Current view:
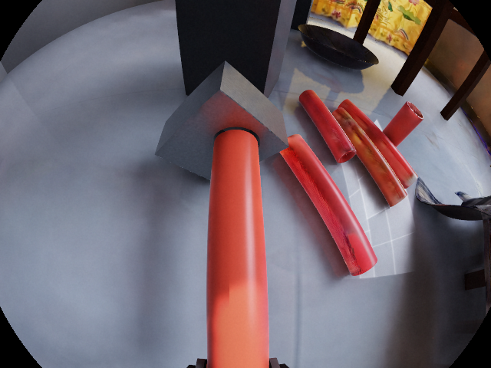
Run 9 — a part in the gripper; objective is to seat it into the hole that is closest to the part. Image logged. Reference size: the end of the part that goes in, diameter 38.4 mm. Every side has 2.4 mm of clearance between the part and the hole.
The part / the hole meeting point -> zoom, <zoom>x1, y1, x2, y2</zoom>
<zoom>60, 70, 340, 350</zoom>
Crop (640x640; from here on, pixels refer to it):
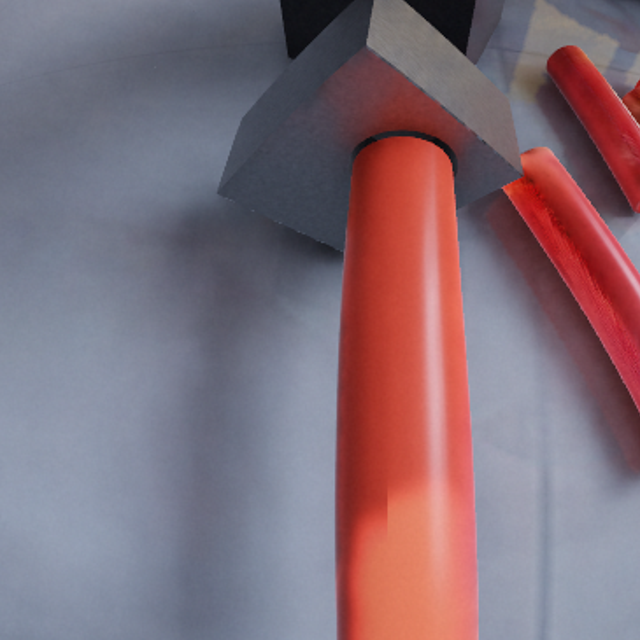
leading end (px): (402, 170)
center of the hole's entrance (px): (403, 168)
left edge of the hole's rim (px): (348, 167)
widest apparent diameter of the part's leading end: 99 px
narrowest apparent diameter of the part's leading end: 65 px
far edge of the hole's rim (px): (402, 200)
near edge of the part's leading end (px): (403, 134)
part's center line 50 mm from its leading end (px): (400, 287)
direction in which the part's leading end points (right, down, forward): [-0.01, -0.87, 0.49]
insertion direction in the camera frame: [-0.01, -0.88, 0.47]
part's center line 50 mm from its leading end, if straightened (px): (399, 289)
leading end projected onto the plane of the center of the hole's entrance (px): (402, 163)

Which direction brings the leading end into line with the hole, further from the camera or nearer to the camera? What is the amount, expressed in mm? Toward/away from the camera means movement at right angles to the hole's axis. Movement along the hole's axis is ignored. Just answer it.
further, 3 mm

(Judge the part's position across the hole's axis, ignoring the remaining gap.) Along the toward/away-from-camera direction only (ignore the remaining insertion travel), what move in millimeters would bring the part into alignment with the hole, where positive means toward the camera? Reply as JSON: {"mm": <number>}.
{"mm": -3}

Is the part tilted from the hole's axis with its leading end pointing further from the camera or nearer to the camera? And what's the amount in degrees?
further, 1°
